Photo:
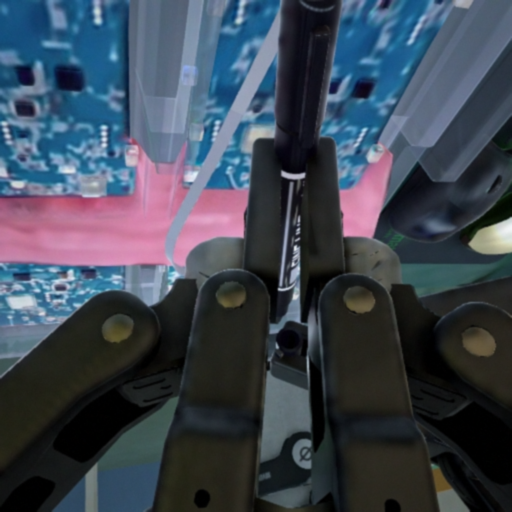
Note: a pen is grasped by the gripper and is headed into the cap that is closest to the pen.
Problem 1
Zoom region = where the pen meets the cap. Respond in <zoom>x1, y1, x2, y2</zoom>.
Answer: <zoom>220, 280, 320, 380</zoom>
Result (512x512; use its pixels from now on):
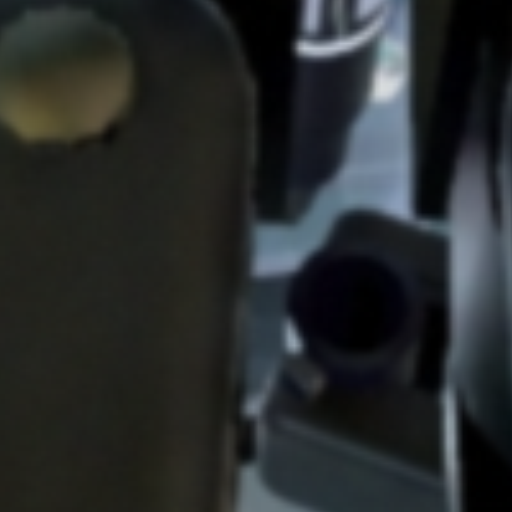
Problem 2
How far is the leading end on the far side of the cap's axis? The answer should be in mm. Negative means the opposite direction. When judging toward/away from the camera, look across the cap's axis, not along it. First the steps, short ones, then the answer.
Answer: Leading end at (290, 222), cap at (356, 304)
Gap along the axis ≈ 0.2 mm
Pushed straight in, it lands at (290, 223)
Its miss has a component of 72.1 px away from the camera
Scale that way ≈ 11.86 px/mm
Offset = 72.1 / 11.86 = 6.1 mm
=> 6.1
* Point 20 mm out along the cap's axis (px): (372, 204)
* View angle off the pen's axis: 23°
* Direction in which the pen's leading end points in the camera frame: [0.00, 0.51, 0.86]
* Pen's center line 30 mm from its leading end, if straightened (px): (303, 54)
